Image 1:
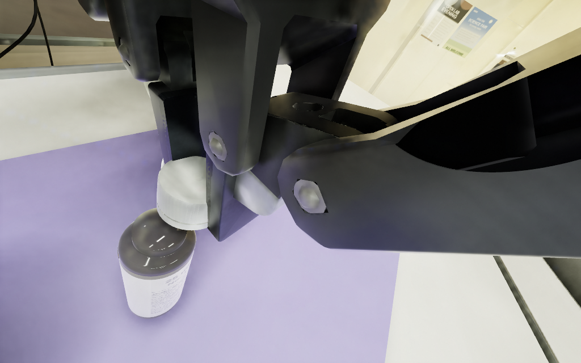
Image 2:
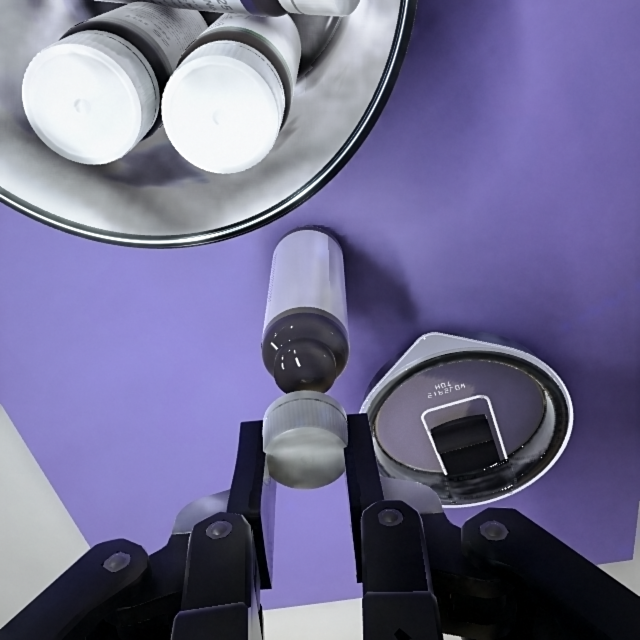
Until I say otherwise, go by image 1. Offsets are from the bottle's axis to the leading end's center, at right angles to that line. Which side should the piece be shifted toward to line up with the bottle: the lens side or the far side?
the lens side
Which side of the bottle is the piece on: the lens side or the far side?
the far side
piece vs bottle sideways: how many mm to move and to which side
8.6 mm, left
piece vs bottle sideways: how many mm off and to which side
8.6 mm, right
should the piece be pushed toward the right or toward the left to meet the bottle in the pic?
toward the left
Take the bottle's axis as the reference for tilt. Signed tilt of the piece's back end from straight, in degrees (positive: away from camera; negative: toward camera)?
+2°
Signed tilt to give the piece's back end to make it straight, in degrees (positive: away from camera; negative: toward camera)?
-2°
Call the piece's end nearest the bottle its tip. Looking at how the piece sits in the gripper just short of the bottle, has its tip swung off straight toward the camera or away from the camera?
Its tip has swung 2° toward the camera.
